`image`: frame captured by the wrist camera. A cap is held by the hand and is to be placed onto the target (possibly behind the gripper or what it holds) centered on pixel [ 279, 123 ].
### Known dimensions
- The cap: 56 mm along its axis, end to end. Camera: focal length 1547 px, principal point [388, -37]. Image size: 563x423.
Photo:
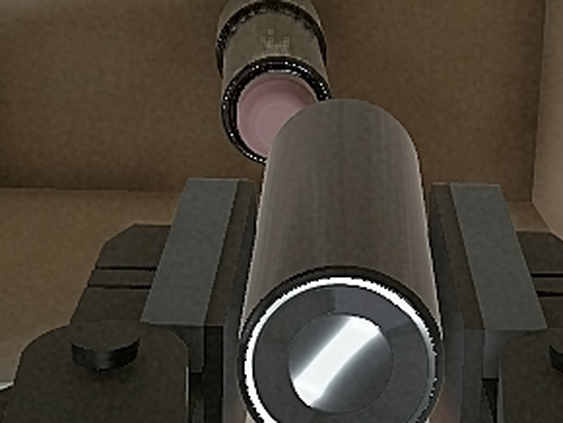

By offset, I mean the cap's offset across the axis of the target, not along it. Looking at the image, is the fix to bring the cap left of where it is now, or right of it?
The fix is to bring it left.
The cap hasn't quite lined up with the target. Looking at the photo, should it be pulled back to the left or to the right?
It should be pulled back to the left.
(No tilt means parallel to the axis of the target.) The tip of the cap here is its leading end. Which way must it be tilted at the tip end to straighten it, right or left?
left
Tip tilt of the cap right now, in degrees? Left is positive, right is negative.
-4°
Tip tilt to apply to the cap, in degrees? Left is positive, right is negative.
+4°
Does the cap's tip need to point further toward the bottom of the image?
Yes
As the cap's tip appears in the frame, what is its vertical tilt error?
Tip tilted up
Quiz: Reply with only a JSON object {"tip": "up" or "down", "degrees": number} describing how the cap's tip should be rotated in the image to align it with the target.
{"tip": "down", "degrees": 2}
